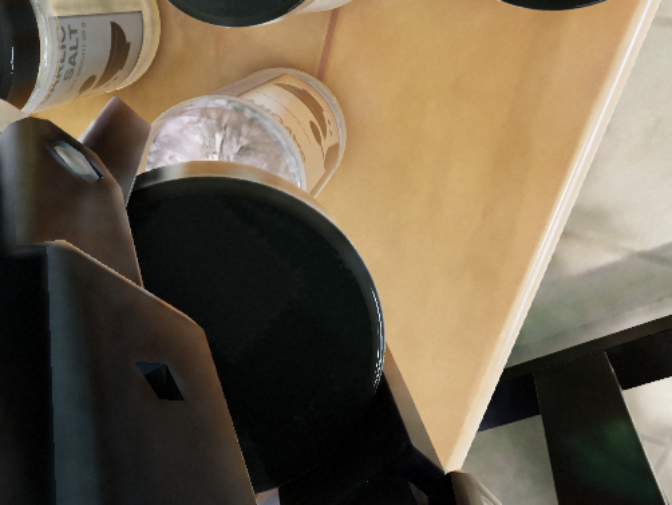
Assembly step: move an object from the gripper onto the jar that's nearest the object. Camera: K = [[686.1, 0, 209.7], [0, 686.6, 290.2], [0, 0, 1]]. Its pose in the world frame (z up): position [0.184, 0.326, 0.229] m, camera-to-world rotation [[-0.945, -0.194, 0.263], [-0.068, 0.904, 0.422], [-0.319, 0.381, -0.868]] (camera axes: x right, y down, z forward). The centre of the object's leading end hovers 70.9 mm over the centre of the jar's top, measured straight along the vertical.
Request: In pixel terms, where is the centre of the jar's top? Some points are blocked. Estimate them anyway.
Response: (212, 191)
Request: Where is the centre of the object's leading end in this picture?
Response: (207, 319)
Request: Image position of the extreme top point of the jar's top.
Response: (212, 98)
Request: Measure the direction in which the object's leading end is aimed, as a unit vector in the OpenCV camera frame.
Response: [-0.01, -0.35, 0.94]
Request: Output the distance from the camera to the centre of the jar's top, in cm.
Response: 16.8 cm
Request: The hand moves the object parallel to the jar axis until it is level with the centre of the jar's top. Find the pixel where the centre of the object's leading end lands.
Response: (306, 191)
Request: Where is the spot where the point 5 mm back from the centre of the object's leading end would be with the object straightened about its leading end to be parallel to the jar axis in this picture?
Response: (195, 334)
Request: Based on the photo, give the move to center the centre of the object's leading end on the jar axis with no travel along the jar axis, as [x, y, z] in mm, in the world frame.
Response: [22.9, 3.6, 0.0]
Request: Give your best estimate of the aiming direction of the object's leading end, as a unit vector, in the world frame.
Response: [0.32, 0.08, -0.94]
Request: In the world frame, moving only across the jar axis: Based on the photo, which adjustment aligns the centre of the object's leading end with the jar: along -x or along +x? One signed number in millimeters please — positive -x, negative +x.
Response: -22.9
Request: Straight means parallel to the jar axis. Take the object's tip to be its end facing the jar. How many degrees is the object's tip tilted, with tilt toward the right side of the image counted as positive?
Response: -19°
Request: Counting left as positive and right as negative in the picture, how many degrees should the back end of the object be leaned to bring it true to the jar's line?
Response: 19°
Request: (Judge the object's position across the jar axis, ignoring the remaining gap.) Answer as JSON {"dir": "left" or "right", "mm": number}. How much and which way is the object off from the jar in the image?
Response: {"dir": "right", "mm": 23.1}
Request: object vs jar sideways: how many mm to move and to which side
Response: 23.1 mm, left
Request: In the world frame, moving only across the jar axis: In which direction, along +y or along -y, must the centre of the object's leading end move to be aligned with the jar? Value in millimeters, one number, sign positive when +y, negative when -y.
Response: 3.6
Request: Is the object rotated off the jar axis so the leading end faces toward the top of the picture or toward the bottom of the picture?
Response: Down
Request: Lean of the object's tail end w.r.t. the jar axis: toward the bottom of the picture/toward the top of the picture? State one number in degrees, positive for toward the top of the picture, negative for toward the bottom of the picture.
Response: 3
